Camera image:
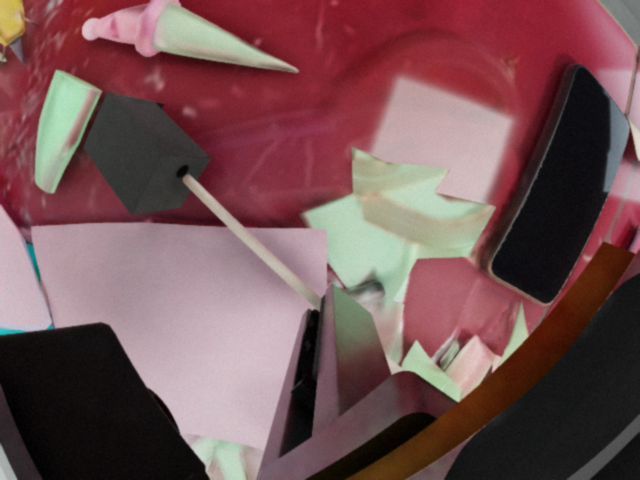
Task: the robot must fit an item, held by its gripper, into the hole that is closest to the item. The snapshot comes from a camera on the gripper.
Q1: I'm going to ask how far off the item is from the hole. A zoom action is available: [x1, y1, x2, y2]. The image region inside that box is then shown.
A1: [150, 140, 250, 240]
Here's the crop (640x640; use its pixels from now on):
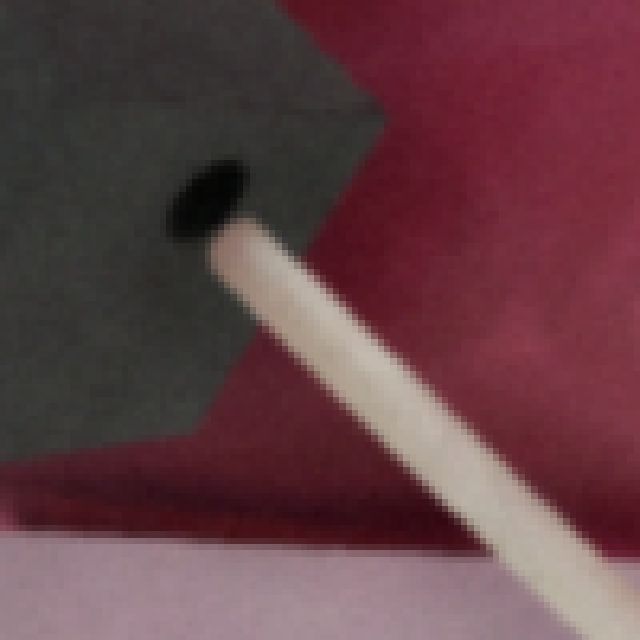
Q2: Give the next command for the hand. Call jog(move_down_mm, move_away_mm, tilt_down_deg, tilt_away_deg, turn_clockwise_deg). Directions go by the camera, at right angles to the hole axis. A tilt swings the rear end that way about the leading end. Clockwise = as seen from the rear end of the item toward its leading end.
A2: jog(-0.7, -0.3, 1, 1, 0)
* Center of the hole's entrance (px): [207, 201]
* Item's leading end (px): [230, 241]
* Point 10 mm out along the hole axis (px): [298, 297]
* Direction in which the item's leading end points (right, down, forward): [-0.74, -0.66, 0.08]
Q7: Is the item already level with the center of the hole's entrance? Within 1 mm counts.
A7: No
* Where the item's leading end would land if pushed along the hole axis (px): [201, 210]
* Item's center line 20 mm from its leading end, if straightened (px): [422, 443]
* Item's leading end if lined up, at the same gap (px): [236, 231]
